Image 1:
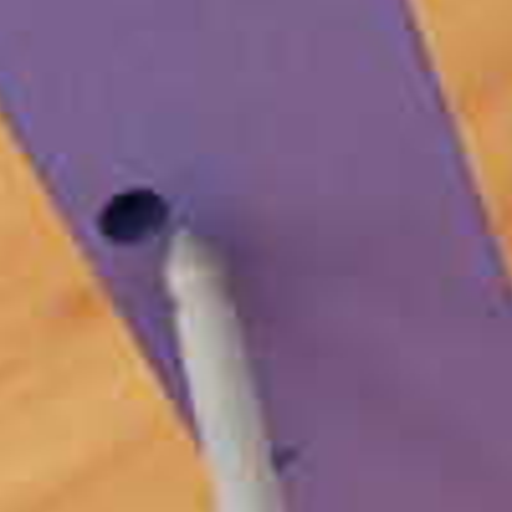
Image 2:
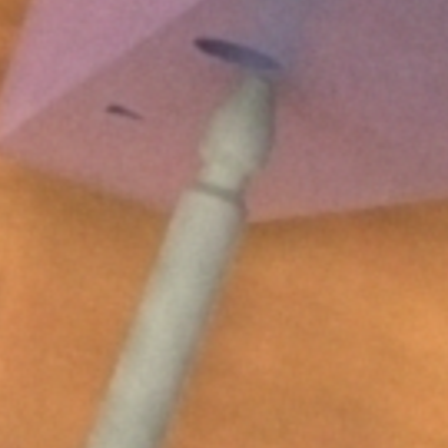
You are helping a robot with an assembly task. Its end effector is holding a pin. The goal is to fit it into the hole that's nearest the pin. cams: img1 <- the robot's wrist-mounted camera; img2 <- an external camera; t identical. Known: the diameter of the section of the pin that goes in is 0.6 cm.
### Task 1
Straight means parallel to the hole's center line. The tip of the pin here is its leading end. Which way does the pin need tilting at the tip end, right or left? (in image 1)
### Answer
Left

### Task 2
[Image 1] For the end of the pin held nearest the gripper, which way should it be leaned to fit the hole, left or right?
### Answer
right

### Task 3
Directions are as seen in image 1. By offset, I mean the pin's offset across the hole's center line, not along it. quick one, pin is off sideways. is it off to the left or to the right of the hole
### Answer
to the right

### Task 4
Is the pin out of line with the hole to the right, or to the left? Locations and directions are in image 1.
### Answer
right

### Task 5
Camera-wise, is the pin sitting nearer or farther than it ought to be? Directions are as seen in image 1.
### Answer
farther
